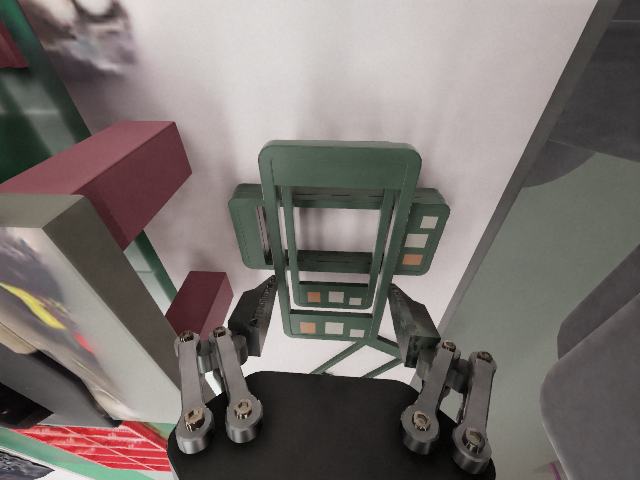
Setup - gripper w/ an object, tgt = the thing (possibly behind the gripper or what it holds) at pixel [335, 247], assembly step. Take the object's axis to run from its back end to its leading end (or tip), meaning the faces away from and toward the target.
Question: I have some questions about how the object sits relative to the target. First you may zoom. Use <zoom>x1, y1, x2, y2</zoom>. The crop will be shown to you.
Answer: <zoom>110, 10, 500, 400</zoom>
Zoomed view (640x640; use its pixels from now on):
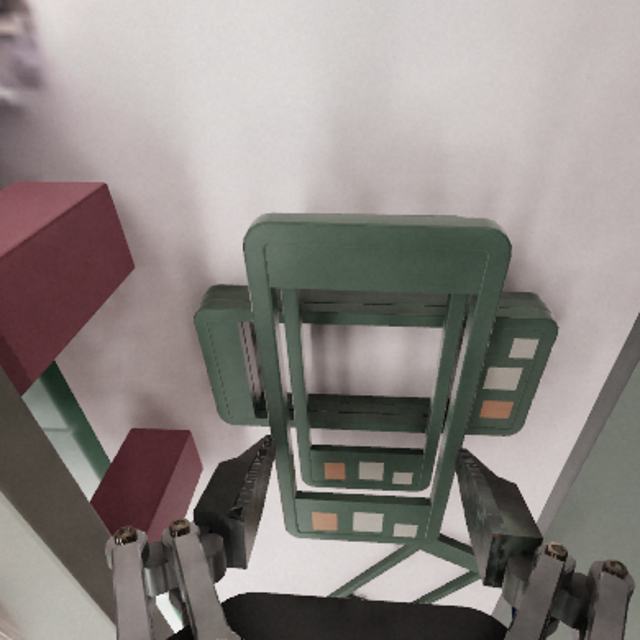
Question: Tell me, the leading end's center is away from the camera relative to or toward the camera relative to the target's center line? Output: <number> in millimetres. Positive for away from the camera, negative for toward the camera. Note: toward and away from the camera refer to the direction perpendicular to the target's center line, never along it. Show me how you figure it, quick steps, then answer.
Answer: Leading end at (366, 419), target at (369, 389)
Gap along the axis ≈ 34.8 mm
Pushed straight on, it lands at (368, 364)
Its miss has a component of 24.5 px toward the camera
Scale that way ≈ 1.6 px/mm
Offset = 24.5 / 1.6 = 15.3 mm
So: -15.3
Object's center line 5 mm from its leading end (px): (366, 428)
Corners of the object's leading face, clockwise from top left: (243, 211), (513, 218), (435, 534), (288, 526)
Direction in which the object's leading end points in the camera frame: [0.06, -0.64, 0.76]
